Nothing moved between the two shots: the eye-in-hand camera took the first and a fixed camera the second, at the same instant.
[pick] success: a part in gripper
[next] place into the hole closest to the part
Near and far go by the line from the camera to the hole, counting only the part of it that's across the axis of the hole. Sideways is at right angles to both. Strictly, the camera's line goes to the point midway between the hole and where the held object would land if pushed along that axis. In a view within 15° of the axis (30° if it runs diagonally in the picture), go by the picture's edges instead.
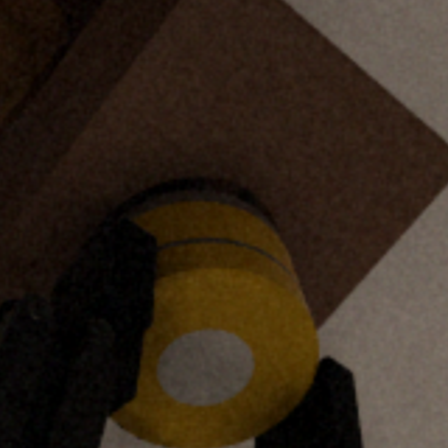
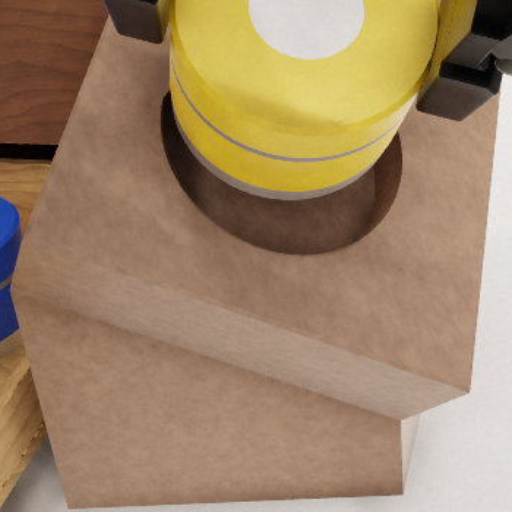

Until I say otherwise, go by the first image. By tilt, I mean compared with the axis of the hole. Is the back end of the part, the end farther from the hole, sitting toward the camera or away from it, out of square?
Toward the camera

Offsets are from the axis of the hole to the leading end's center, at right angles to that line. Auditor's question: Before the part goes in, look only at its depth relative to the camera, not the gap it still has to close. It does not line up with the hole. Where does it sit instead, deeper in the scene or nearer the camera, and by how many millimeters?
Nearer the camera, 4.2 mm

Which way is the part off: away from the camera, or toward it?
toward

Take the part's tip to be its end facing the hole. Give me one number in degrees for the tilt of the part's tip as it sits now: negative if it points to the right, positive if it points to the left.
-12°

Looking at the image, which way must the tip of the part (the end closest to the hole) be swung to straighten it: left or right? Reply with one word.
left

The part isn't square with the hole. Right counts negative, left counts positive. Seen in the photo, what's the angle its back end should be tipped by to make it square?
-12°
